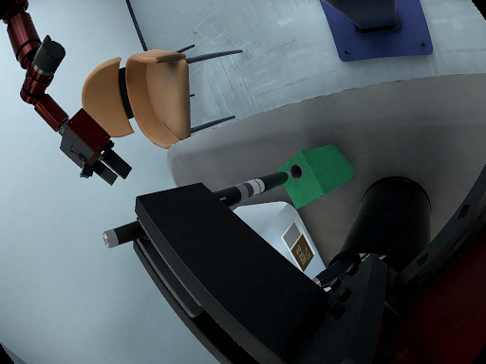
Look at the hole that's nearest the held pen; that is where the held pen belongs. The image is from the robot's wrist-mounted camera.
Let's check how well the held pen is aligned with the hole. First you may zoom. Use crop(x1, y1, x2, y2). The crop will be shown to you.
crop(240, 130, 340, 230)
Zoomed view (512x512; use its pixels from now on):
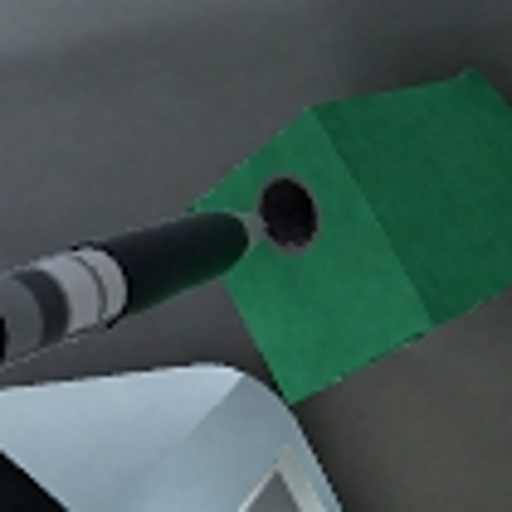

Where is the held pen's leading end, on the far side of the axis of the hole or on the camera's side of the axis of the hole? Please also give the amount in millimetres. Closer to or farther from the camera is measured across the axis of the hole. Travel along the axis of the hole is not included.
far side, 4.8 mm

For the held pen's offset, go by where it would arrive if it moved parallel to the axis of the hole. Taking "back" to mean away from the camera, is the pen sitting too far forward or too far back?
too far back

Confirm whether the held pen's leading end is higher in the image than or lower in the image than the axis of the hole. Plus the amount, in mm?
lower, 0.4 mm

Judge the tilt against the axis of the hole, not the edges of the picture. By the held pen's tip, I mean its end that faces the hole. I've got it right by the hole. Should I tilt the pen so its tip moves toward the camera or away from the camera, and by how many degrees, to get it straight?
Tip toward the camera, 17°

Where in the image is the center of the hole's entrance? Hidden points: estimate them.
(287, 214)

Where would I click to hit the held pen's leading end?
(259, 225)

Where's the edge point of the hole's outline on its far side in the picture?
(261, 222)

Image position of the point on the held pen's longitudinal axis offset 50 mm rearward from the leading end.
(100, 284)

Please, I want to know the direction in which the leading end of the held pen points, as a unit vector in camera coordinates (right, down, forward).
[0.59, -0.18, 0.79]

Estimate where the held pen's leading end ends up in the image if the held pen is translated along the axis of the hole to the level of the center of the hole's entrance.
(266, 222)

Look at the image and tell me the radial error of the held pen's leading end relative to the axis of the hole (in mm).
4.9 mm

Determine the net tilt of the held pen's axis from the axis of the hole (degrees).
17°
